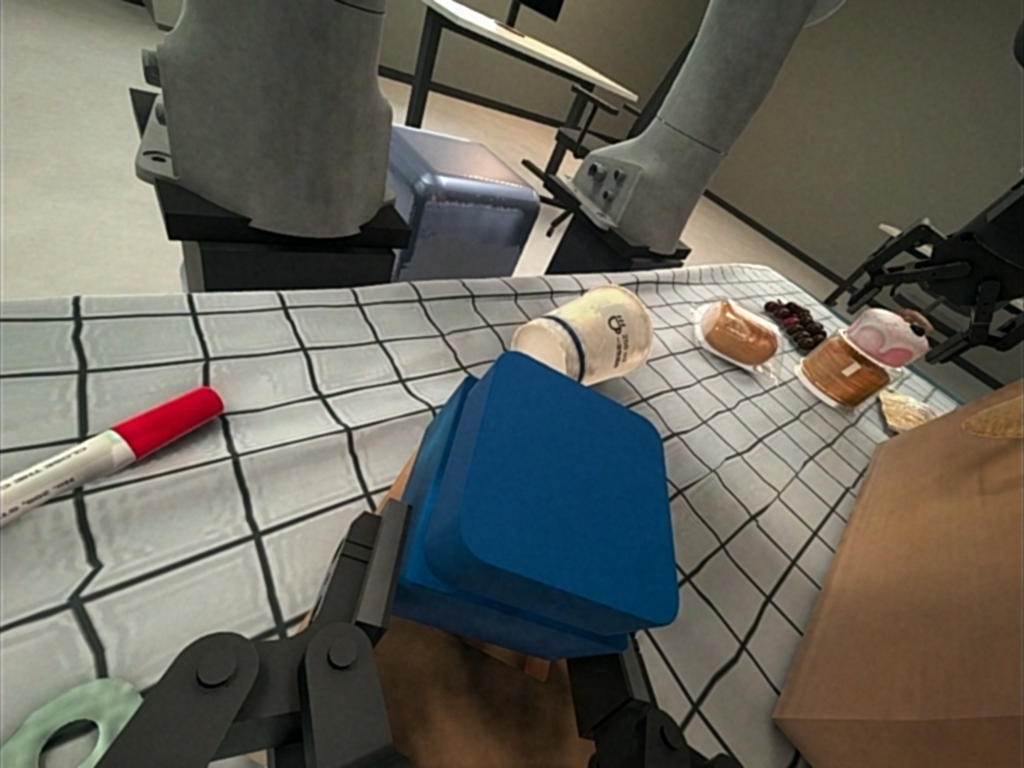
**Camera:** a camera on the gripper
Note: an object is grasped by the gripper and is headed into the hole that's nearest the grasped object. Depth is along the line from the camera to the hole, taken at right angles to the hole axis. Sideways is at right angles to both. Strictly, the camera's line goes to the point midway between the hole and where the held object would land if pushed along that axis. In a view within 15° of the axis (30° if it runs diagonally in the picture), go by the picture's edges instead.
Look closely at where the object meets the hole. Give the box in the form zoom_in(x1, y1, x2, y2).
zoom_in(270, 338, 700, 768)
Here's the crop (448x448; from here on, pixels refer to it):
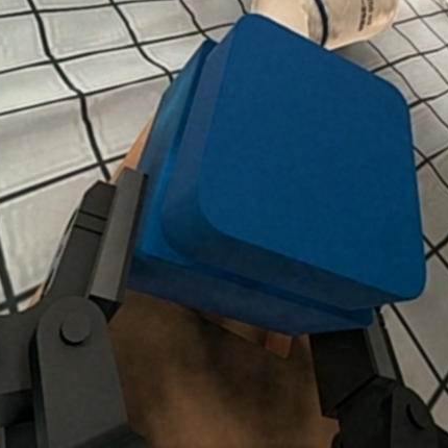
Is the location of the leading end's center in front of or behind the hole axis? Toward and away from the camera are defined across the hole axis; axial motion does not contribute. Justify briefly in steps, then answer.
Leading end at [223, 203], hole at [228, 221]
Gap along the axis ≈ 15.7 mm
Pushed straight in, it lands at [208, 223]
Its miss has a component of 14.6 px toward the viewer
Scale that way ≈ 2.54 px/mm
Offset = 14.6 / 2.54 = 5.7 mm
Final answer: In front
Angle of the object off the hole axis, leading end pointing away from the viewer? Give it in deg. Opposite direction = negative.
3
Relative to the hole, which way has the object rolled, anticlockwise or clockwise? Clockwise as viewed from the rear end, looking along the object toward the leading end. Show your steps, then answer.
Across its leading end, its midline runs from [135, 170] to [301, 233]
Matched to the hole, that would run from [143, 153] to [298, 251]
So it's rolled about 12° anticlockwise
Final answer: Anticlockwise
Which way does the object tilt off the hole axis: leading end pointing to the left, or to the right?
Left
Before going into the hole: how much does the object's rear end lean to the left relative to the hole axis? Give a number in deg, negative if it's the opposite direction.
-12
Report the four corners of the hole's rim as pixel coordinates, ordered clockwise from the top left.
[184, 119], [320, 188], [287, 359], [100, 265]
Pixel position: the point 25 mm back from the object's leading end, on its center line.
[260, 180]
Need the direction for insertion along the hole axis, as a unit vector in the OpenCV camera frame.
[-0.37, 0.68, 0.63]
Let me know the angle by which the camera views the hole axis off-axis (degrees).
31
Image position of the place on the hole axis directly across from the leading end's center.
[243, 201]
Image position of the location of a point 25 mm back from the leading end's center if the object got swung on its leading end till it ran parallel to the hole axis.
[250, 165]
